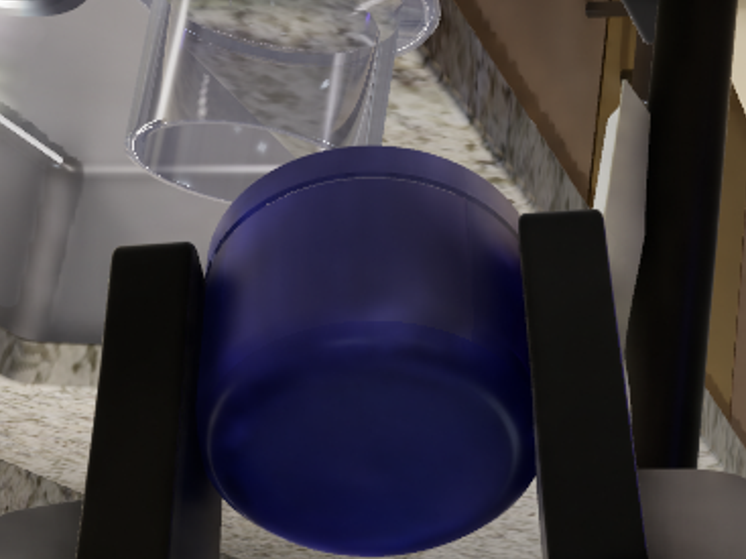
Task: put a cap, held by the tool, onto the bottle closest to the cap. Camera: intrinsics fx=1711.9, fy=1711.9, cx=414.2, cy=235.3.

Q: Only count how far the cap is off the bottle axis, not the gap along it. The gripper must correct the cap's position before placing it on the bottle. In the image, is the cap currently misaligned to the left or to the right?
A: To the right

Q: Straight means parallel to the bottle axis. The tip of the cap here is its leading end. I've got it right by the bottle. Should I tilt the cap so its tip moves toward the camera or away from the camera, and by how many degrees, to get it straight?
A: Tip toward the camera, 31°

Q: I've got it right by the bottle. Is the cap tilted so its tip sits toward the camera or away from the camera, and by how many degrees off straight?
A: Tip away from the camera, 31°

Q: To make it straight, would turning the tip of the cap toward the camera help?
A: Yes

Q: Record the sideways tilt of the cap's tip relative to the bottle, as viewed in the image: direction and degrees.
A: Left, 4°

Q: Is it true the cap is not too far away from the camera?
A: Yes

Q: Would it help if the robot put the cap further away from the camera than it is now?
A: Yes
